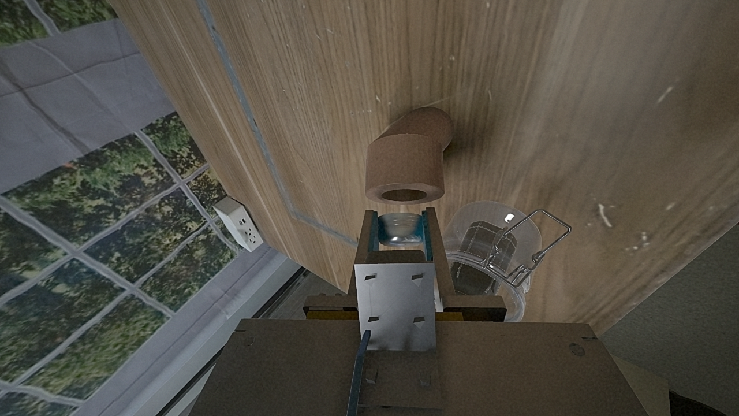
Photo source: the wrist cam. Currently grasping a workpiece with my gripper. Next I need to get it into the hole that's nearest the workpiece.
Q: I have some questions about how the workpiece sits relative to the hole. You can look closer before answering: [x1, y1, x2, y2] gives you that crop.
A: [340, 160, 450, 270]
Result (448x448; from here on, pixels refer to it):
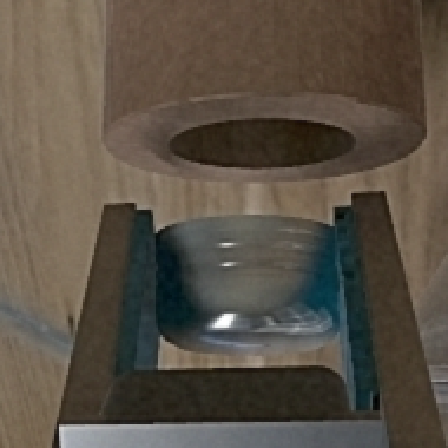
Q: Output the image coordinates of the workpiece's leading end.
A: [246, 236]
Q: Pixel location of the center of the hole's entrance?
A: [261, 145]
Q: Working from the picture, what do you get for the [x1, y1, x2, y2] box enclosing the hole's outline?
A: [169, 118, 356, 168]
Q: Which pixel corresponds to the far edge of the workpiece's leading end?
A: [247, 255]
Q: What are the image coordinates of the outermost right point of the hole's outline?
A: [356, 144]
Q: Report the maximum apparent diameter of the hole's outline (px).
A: 187 px
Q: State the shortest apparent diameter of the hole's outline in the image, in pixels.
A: 50 px
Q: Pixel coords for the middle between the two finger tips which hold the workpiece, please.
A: [245, 250]
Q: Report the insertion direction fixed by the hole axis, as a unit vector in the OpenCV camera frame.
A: [0.02, -0.97, 0.22]
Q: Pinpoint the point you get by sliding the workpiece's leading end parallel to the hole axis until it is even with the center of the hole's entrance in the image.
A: [245, 140]
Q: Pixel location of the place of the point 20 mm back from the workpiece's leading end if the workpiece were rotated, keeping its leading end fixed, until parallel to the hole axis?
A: [247, 346]
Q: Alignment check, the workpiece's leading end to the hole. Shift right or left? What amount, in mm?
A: right, 3.0 mm
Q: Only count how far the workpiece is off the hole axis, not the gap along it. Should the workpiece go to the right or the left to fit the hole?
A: It should go to the right.
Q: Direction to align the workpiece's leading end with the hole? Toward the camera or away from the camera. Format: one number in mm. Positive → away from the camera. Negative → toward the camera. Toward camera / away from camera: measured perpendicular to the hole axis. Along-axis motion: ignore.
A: 3.6
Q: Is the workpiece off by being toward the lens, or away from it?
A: Toward the lens, 3.6 mm.
